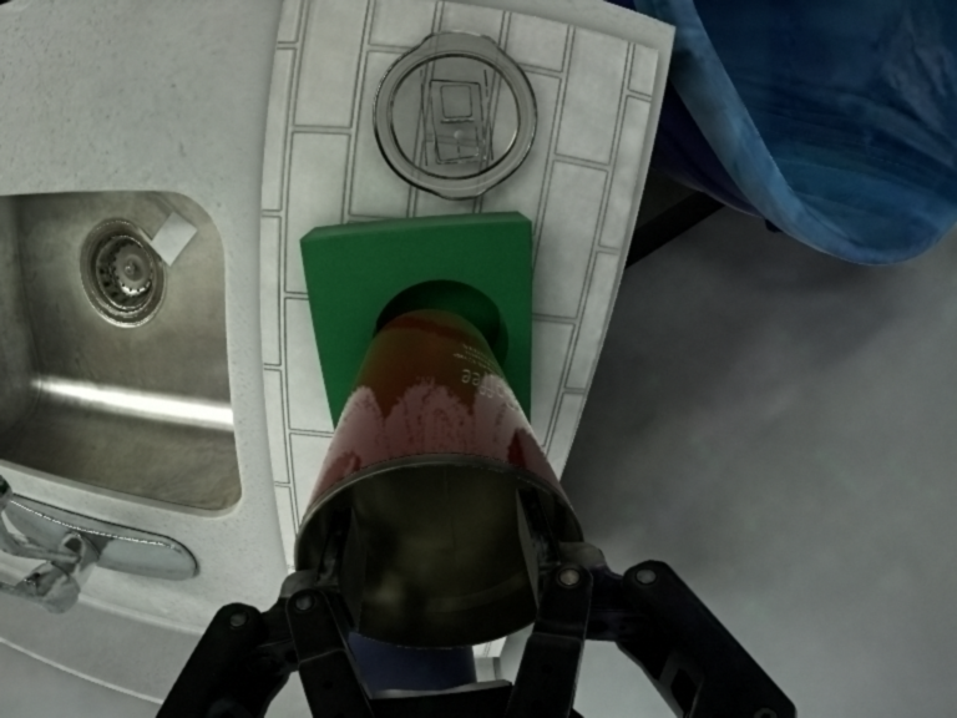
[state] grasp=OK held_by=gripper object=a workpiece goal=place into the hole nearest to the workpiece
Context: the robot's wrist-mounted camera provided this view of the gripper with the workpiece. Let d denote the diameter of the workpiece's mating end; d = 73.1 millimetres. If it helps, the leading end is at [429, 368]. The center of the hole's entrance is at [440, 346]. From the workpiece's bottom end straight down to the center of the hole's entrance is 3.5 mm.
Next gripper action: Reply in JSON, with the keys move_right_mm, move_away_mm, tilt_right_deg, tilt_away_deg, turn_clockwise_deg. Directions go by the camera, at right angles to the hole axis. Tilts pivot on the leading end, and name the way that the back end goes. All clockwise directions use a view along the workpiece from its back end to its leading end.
{"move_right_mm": 7.3, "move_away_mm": -11.4, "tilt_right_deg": 0, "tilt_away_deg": 1, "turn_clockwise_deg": 0}

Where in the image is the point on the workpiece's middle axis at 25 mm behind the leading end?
[429, 390]

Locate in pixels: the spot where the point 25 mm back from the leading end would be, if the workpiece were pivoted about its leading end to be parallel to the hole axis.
[430, 391]

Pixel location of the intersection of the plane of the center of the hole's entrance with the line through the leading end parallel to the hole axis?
[428, 365]

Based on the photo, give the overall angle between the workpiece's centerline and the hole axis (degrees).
1
